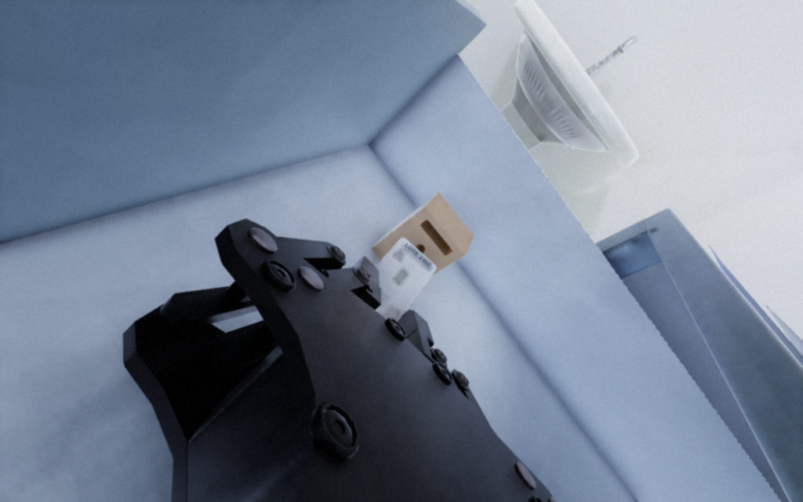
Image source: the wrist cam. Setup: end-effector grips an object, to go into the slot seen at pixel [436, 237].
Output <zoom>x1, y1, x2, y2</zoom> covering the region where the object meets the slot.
<zoom>360, 170, 500, 310</zoom>
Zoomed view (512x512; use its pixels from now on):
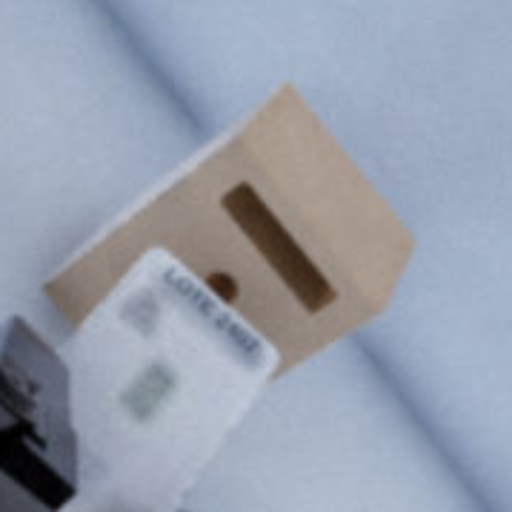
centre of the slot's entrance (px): (278, 248)
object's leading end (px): (214, 305)
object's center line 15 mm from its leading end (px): (144, 391)
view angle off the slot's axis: 29°
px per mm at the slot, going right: 7.1
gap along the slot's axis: 28.1 mm
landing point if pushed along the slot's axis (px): (280, 213)

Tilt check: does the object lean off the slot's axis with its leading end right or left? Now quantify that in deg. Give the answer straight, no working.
right, 13°

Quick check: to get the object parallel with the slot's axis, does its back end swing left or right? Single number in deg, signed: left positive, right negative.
-13

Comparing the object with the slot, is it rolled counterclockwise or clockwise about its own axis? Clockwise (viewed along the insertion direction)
counterclockwise

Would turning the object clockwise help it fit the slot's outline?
Yes.

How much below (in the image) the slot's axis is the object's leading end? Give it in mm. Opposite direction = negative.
-5.2

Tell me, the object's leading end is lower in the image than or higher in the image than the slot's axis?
higher

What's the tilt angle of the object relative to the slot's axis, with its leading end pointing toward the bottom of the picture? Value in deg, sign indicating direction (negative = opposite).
-18
